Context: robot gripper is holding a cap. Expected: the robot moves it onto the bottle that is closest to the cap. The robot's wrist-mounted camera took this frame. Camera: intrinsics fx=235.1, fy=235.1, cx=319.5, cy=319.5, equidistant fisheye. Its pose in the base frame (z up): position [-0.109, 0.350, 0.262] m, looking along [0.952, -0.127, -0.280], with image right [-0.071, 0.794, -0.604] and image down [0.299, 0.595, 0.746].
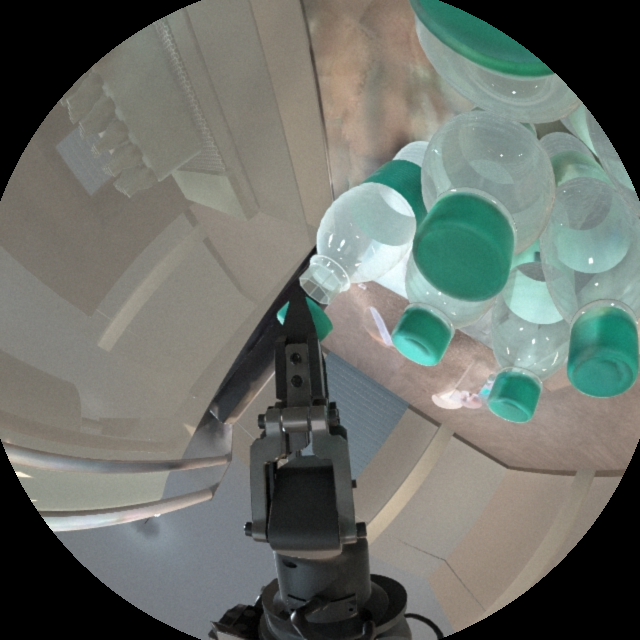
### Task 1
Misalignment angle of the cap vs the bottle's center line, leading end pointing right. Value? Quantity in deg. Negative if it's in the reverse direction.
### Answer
5
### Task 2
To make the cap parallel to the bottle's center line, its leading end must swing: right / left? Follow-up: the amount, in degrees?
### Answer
5 deg left
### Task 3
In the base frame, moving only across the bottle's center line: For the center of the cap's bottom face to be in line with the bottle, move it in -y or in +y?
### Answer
-y
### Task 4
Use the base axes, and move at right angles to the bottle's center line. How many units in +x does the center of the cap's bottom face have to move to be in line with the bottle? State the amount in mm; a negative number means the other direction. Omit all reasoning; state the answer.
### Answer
1.9
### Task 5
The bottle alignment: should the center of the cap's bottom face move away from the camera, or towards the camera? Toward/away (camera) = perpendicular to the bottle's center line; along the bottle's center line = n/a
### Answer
Away
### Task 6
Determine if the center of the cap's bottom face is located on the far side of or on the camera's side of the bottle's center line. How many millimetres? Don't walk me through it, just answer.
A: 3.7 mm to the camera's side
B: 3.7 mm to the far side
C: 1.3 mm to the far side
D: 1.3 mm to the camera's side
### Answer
A
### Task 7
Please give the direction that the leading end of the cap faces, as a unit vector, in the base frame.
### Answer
[0.00, 0.09, -1.00]
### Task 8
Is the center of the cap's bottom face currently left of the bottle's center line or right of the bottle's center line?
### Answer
Right
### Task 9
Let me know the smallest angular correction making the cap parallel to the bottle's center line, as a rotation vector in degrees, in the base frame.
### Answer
[-5, 0, 0]
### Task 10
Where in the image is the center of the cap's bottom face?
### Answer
(314, 312)
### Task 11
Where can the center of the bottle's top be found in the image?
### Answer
(314, 291)
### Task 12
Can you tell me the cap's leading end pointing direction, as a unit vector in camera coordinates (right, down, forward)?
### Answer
[0.67, -0.69, 0.27]
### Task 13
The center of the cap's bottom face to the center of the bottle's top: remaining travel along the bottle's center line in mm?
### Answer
11.7 mm
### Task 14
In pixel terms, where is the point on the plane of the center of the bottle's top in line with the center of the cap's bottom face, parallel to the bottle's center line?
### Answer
(325, 298)
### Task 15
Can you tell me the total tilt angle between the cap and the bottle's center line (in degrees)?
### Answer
5
